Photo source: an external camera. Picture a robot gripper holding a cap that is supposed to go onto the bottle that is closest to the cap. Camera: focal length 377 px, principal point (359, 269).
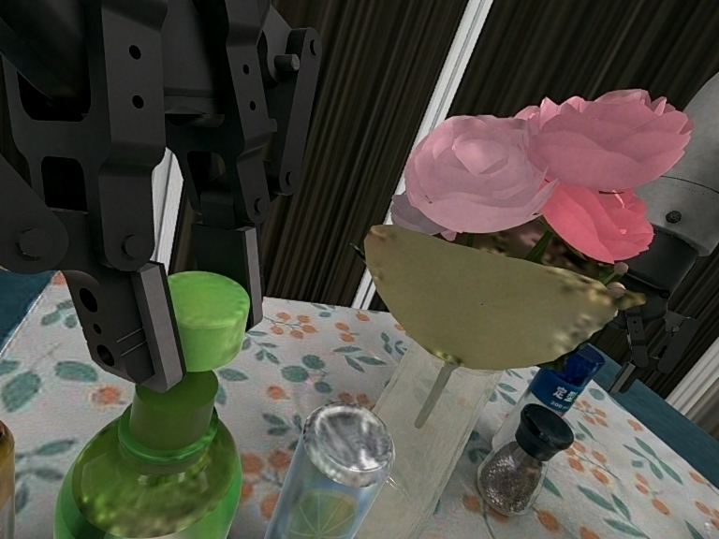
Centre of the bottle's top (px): (178, 383)
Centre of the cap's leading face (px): (196, 339)
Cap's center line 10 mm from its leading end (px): (199, 315)
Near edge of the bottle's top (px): (172, 413)
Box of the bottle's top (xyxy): [134, 358, 218, 413]
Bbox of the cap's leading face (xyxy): [145, 311, 242, 372]
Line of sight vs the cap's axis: 48°
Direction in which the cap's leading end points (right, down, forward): [-0.31, 0.84, 0.46]
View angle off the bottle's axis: 47°
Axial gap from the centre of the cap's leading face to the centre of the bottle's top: 19 mm
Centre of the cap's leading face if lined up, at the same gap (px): (187, 338)
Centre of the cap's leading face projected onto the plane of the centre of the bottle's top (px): (187, 383)

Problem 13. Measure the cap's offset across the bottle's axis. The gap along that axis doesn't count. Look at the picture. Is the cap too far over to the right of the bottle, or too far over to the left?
right

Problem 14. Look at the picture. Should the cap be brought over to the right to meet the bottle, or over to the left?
left

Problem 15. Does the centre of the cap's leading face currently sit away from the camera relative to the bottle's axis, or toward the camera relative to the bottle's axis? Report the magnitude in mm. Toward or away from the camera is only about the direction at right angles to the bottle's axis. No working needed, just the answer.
0 mm

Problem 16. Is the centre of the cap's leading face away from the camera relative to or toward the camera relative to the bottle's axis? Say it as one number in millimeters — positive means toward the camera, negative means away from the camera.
0

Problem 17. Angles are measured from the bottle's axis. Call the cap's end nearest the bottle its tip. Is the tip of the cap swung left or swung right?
It's swung right.

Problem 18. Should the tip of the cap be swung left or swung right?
It should be swung left.

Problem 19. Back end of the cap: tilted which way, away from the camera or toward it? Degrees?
Toward the camera, 5°

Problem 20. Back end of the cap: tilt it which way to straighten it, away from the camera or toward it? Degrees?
Away from the camera, 5°
